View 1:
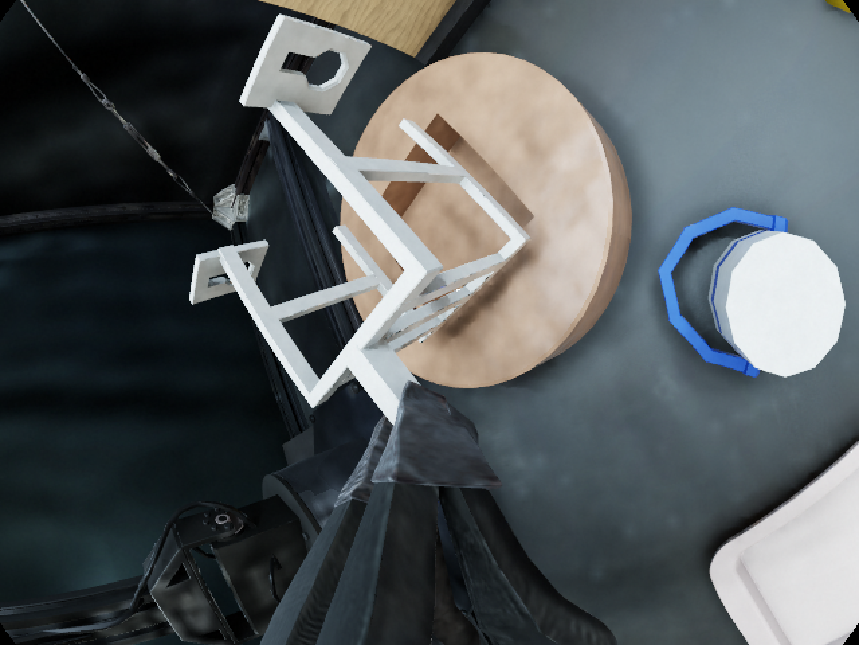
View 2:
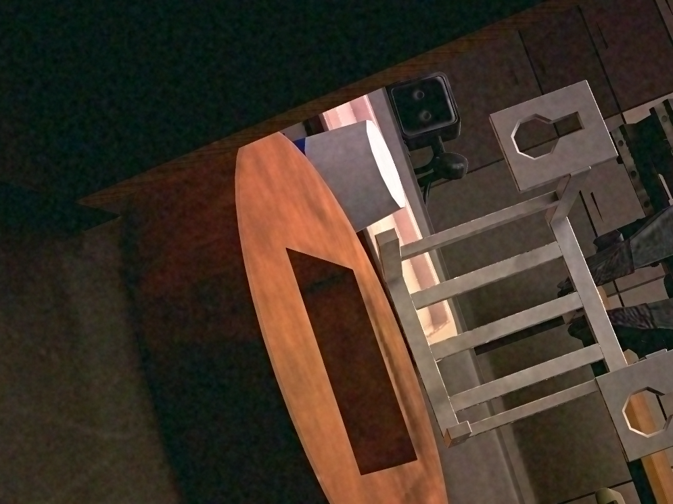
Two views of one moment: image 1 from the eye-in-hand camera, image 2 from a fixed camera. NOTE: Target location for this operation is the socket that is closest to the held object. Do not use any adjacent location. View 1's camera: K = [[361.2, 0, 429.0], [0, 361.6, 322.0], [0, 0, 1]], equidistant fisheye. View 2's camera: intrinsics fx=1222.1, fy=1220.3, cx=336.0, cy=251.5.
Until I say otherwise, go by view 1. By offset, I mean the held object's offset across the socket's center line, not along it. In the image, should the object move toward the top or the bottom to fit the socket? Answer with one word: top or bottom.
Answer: top
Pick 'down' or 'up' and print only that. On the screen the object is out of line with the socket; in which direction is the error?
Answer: down
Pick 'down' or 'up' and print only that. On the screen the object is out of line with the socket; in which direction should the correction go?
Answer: up
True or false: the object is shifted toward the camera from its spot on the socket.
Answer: True
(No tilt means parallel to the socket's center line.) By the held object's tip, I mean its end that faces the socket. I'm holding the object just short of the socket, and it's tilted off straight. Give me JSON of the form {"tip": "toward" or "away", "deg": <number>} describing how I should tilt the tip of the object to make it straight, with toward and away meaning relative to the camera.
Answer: {"tip": "toward", "deg": 11}
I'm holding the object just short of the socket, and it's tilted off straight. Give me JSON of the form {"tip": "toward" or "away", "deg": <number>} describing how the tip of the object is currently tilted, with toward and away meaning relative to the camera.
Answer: {"tip": "away", "deg": 11}
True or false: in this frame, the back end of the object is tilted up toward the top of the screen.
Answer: False
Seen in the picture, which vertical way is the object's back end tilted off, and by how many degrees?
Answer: Down, 7°
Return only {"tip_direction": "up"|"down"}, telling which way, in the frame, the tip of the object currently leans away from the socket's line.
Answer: {"tip_direction": "up"}
